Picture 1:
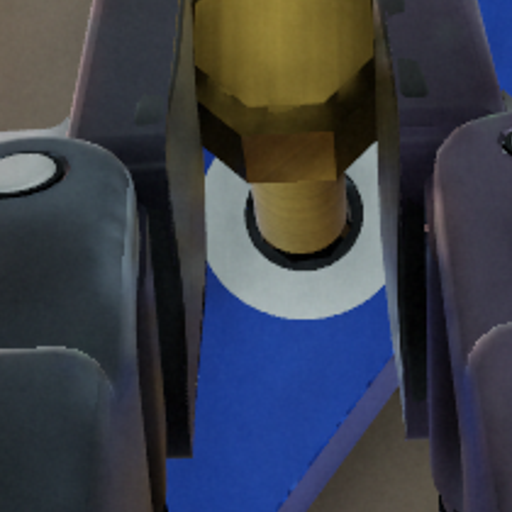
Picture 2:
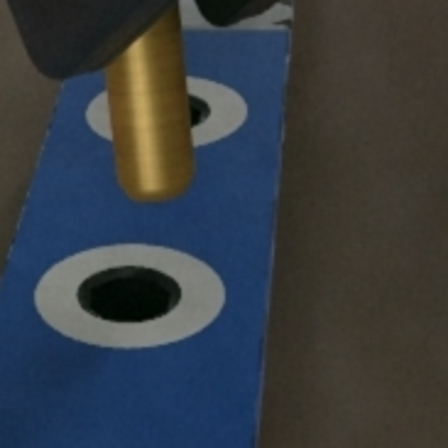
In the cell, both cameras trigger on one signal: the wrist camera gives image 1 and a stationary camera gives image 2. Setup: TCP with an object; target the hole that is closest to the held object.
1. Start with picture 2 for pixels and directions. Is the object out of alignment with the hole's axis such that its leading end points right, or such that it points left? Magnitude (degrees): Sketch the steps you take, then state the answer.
Leading end at (158,193)
10 mm back along its center line: (148,100)
If it were straight, that would be at (159,106)
The difference has a component of 11.2 px left
At about 10.08 px/mm, that's 11.2 / 10.08 = 1.1 mm
Its back end leans asin(1.1 / 10) = 6° that way, so its leading end points right
Final answer: Right, 6°

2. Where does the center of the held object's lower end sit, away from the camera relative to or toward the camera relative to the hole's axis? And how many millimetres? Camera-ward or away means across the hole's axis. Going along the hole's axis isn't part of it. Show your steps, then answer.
Picture 2: leading end at (158,193), hole at (128,293)
Picture 1: leading end at (302,222), hole at (303,213)
Let g be the gap along the axis, d the offset away from picture 2's camera, and s the offset to the right in picture 2
s ≈ 3.1 mm
In picture 2 it looks 10.4 mm out along the axis: 0.83 g + 0.55 d - 0.01 s = 10.4
In picture 1 it looks -0.2 mm across the axis (right is positive): 0.64 d + 0.77 s = -0.2
Solving: g = 15.2 mm, d = -4.0 mm
Final answer: Toward, 4.0 mm

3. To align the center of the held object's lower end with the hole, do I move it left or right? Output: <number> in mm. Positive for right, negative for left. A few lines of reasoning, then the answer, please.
Leading end at (158,193), hole at (128,293)
Gap along the axis ≈ 15.2 mm
Pushed straight in, it lands at (156,314)
Its miss has a component of 28.4 px right
Scale that way ≈ 9.16 px/mm
Offset = 28.4 / 9.16 = 3.1 mm
Final answer: -3.1

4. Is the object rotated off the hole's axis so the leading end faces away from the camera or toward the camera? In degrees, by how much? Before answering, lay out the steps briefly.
If it were straight, the object would be seen about 60° from end-on
It's seen about 71° from end-on
Its back end leans 71 - 60 = 11° away from the camera, so its leading end points toward the camera
Final answer: Toward, 11°
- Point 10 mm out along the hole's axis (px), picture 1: (298,184)
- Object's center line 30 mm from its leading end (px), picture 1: (283,35)
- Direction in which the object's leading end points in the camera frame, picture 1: [0.10, 0.52, 0.85]
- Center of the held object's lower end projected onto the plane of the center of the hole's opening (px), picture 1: (309,264)

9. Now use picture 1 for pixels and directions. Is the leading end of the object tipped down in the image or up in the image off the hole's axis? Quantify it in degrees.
Down, 12°

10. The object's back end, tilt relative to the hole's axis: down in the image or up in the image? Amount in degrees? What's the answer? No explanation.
Up, 12°

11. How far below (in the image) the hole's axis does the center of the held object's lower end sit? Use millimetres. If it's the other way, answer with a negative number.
5.1

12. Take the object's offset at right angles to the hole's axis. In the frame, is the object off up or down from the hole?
down

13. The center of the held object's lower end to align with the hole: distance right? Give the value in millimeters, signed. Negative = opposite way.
-0.4
